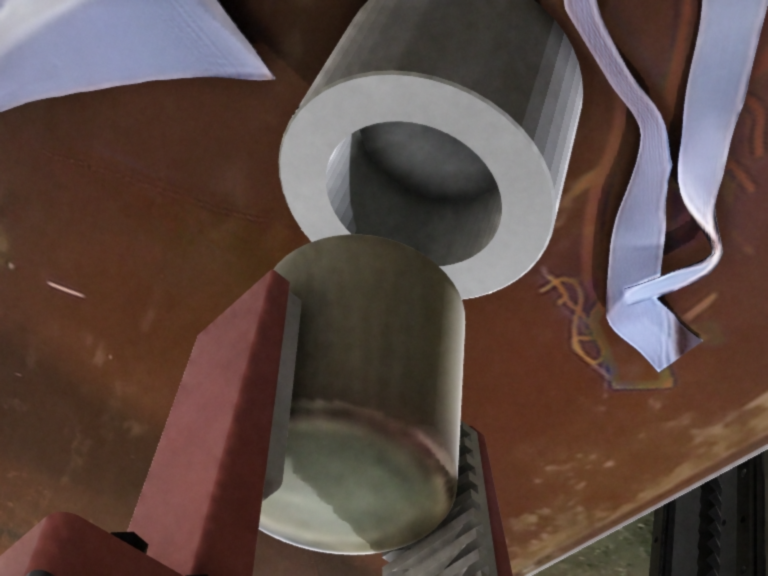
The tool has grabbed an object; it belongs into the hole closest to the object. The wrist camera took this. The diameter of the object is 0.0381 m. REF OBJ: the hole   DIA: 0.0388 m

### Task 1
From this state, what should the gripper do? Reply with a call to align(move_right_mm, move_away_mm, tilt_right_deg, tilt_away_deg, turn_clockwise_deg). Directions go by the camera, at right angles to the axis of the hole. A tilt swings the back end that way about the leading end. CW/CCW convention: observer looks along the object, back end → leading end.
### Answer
align(0.3, -0.4, -9, 7, 0)
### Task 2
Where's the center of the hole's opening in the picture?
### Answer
(412, 198)
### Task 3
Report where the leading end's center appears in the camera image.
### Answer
(363, 310)
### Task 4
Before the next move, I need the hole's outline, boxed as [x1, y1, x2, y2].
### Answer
[325, 121, 502, 266]
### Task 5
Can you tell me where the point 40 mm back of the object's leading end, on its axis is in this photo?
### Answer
(333, 483)
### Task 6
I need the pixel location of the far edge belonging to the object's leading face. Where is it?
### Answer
(338, 376)
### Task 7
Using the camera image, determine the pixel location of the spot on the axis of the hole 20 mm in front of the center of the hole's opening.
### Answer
(386, 260)
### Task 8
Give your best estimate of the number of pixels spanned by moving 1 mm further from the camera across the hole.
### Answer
3.5
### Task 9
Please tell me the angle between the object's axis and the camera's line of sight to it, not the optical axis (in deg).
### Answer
42.7°
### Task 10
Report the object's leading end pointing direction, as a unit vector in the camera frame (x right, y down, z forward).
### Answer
[0.10, -0.65, 0.75]
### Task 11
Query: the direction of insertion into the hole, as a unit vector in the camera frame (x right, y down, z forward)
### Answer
[0.27, -0.68, 0.68]
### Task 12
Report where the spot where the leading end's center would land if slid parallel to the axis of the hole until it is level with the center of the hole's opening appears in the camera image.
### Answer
(410, 199)
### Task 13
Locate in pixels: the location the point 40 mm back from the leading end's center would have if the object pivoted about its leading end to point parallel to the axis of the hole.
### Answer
(290, 486)
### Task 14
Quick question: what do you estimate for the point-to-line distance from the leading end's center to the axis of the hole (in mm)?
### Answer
1 mm
